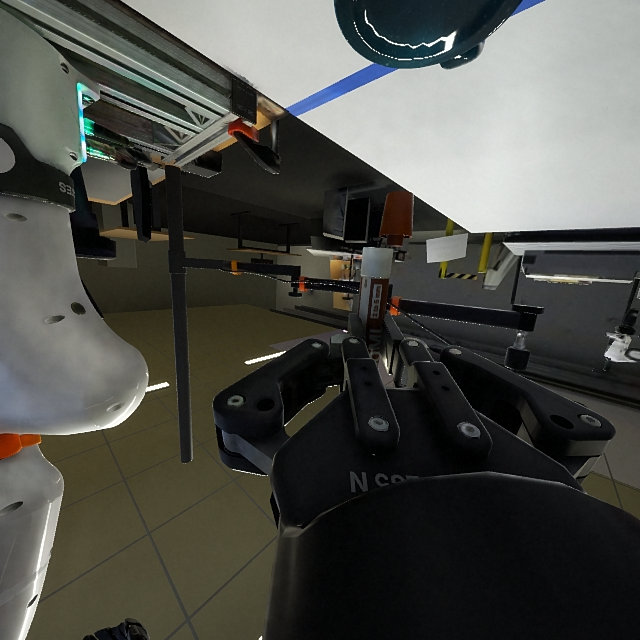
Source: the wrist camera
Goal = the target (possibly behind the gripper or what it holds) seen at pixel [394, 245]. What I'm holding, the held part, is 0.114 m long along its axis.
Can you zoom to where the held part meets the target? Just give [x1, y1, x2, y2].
[320, 230, 420, 330]
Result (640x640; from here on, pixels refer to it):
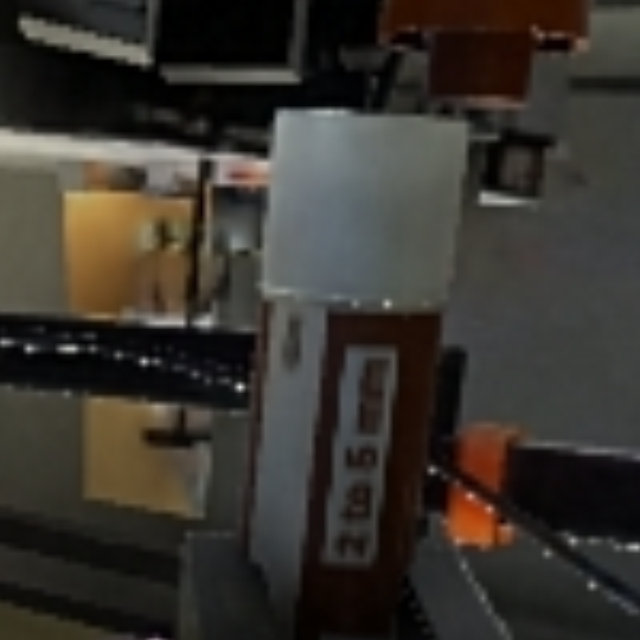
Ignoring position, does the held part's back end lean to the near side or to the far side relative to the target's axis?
far side
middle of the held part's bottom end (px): [372, 114]
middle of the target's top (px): [474, 102]
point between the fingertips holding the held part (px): [307, 628]
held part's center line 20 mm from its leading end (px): [348, 329]
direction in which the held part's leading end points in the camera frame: [0.05, -0.96, -0.27]
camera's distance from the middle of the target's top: 16.3 cm
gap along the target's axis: 1.4 mm
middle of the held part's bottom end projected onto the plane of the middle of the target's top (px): [373, 98]
